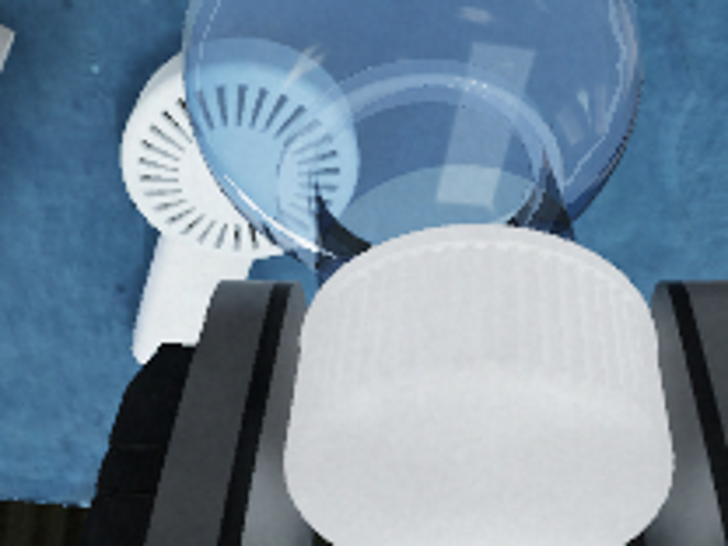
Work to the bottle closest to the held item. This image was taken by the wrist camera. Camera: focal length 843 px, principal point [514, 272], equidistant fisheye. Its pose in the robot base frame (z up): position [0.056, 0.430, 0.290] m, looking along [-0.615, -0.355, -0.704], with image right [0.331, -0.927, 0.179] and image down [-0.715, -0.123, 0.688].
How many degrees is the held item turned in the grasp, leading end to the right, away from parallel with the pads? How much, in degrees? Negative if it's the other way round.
1
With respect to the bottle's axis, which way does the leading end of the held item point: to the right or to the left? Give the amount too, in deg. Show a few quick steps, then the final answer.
Leading end at [478, 360]
10 mm back along its center line: [478, 451]
If it were straight, that would be at [497, 452]
The difference has a component of 17.9 px to the left
At about 12.16 px/mm, that's 17.9 / 12.16 = 1.5 mm
Its tail end leans asin(1.5 / 10) = 9° that way, so its leading end points to the right
So: 9° right
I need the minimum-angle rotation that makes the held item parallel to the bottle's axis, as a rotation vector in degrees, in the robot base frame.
[9, 1, 0]
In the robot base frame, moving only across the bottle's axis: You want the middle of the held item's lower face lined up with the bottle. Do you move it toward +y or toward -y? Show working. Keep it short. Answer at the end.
Move to the right ≈ -2.7 mm, along [0.40, -0.92, 0.00]
Move away from the viewer ≈ -0.7 mm, along [-0.92, -0.40, 0.00]
y: -2.7 × -0.92 + -0.7 × -0.4 = 2.8 mm
So: +y
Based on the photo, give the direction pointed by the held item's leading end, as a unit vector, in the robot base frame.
[0.02, -0.15, -0.99]
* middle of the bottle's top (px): [422, 201]
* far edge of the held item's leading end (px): [494, 461]
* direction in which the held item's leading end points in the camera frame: [-0.03, -0.68, 0.73]
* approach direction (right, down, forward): [-0.18, -0.69, 0.70]
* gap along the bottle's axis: 22.7 mm
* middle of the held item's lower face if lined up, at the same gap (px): [448, 360]
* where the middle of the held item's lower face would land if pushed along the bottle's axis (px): [447, 201]
